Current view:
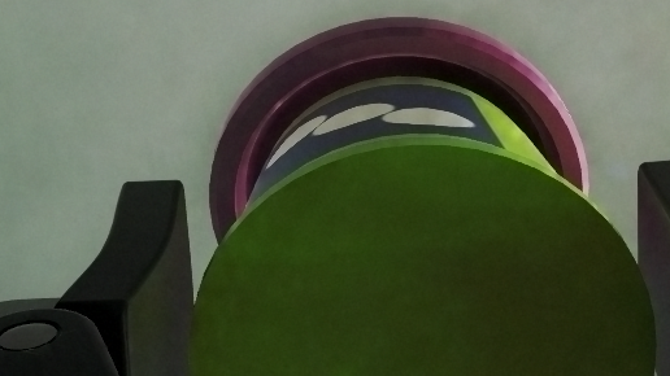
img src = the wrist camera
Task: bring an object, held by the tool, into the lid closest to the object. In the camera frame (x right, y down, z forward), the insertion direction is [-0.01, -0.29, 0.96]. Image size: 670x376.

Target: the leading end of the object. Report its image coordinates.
[401, 203]
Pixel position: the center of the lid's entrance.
[399, 199]
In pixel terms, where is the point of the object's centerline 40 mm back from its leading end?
[404, 332]
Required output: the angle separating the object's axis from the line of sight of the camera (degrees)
19.9°
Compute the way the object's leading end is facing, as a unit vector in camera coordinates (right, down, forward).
[0.01, -0.21, 0.98]
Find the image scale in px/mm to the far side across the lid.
6.8
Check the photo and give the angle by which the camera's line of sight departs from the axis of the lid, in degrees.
24.5°
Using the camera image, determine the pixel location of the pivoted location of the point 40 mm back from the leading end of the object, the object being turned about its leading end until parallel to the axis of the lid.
[414, 360]
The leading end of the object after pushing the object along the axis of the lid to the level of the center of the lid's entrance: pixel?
[400, 194]
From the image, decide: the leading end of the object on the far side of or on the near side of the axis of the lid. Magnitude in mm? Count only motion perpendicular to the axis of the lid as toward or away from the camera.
Near side, 0.8 mm
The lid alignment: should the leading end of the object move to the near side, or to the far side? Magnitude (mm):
Far side, 0.8 mm
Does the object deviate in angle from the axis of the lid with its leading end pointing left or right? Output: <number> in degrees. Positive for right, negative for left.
1.2
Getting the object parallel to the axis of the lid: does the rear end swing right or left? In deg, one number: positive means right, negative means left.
1.2
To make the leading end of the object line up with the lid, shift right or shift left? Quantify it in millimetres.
Left, 0.3 mm
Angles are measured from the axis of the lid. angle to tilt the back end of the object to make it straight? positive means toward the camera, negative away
-4.7°
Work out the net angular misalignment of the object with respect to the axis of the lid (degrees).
4.8°
